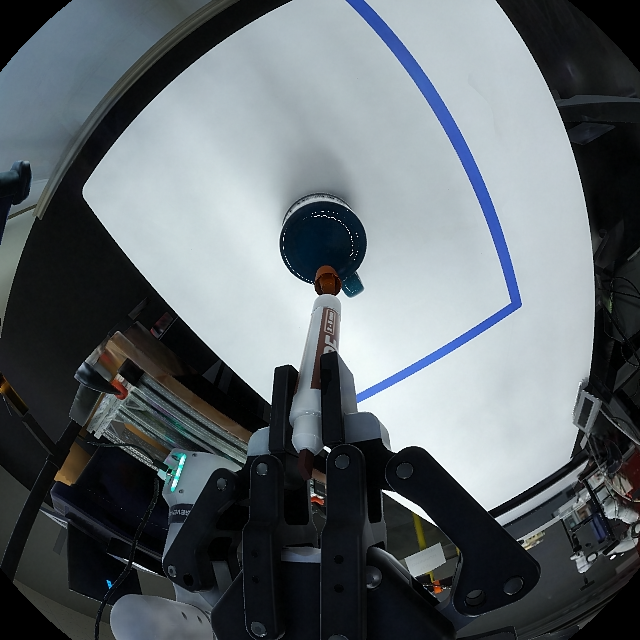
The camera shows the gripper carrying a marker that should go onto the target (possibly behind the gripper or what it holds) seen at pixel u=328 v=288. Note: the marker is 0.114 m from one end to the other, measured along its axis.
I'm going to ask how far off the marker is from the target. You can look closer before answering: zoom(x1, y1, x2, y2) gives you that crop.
zoom(270, 240, 370, 340)
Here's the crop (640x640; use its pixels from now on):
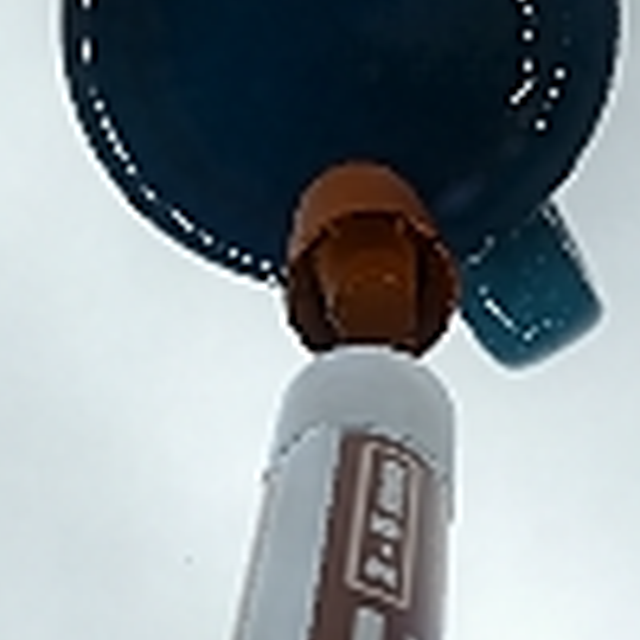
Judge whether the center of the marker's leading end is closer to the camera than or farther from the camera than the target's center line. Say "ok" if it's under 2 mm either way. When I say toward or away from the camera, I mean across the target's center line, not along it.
farther
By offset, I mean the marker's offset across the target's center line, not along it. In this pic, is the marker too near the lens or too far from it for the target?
Too far
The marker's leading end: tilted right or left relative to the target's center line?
right
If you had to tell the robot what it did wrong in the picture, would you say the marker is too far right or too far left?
I'd say it's too far left.
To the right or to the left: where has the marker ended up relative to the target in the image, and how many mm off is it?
To the left, 2 mm
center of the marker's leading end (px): [367, 424]
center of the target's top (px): [374, 313]
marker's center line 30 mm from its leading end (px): [344, 592]
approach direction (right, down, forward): [-0.04, -0.48, 0.88]
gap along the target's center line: 11 mm
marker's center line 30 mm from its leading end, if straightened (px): [389, 580]
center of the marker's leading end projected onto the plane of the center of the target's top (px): [361, 379]
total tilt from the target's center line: 8°
